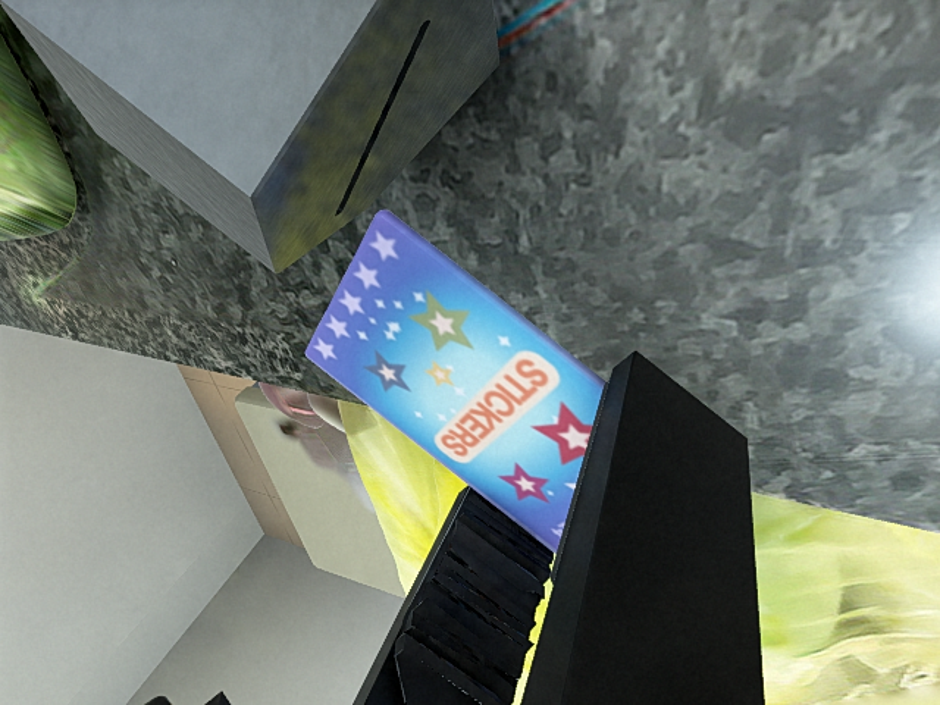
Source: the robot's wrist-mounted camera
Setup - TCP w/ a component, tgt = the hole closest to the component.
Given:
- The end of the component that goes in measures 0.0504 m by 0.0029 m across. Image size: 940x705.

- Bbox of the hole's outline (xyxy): [336, 19, 429, 215]

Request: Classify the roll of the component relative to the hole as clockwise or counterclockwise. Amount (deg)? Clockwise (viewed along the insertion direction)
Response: 2 degrees clockwise
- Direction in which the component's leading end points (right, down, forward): [-0.78, -0.62, -0.06]

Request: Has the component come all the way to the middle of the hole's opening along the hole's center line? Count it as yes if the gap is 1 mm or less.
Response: No
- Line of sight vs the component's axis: 79 degrees
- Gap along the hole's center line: 14.3 mm
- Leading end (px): x=336, y=288

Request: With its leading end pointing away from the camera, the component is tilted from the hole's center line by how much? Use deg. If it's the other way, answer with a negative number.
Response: 0
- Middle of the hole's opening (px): x=376, y=131
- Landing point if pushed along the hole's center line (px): x=284, y=247
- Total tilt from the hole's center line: 0 degrees
